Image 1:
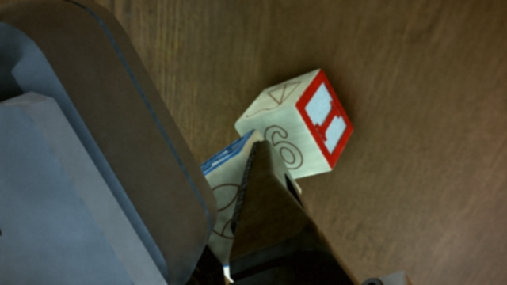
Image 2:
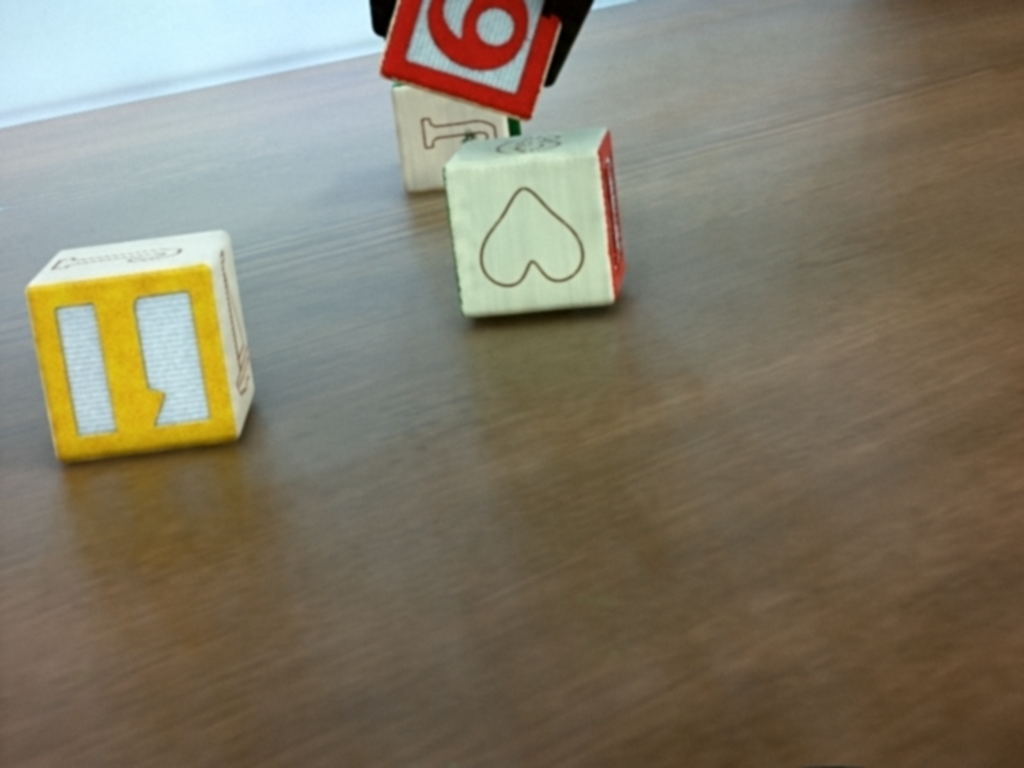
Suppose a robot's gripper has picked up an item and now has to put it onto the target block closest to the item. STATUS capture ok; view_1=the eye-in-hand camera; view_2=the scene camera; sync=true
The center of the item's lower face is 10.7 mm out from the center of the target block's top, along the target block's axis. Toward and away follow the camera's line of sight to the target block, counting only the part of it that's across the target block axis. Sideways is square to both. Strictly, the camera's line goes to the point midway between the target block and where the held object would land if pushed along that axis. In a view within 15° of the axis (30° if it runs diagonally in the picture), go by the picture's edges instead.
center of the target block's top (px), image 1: x=281, y=148
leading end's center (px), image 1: x=248, y=179
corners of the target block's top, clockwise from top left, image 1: x=231, y=125, x=294, y=104, x=333, y=171, x=269, y=185
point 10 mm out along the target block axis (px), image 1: x=270, y=163
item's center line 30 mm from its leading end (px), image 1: x=231, y=211
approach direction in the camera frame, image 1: [0.42, -0.55, 0.72]
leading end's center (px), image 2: x=451, y=99
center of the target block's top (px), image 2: x=527, y=144
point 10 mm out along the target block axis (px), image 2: x=521, y=93
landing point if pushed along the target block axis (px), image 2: x=458, y=154
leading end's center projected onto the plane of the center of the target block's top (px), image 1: x=259, y=163
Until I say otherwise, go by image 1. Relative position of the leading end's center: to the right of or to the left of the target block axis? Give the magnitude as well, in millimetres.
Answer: left, 3.4 mm
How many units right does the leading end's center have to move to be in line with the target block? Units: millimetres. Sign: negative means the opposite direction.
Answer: 3.4
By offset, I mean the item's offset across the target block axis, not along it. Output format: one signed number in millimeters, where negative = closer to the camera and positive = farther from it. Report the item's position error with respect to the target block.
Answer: 13.3
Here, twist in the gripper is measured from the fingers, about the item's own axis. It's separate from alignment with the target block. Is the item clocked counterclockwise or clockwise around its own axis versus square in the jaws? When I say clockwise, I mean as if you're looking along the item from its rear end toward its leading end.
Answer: counterclockwise
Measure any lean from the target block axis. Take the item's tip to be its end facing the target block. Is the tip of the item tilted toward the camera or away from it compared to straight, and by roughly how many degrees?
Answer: Away from the camera, 25°
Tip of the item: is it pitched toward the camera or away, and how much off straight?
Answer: Away, 25°
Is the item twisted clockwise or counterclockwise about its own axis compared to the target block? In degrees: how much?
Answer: counterclockwise, 10°
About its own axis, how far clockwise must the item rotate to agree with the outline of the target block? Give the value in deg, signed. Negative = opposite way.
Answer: 10
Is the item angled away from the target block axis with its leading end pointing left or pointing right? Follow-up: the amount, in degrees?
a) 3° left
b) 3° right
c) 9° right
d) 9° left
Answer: a
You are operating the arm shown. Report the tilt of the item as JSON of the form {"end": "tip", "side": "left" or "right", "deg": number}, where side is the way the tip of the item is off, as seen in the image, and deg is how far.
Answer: {"end": "tip", "side": "left", "deg": 3}
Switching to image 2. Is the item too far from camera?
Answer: No
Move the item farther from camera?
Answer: Yes
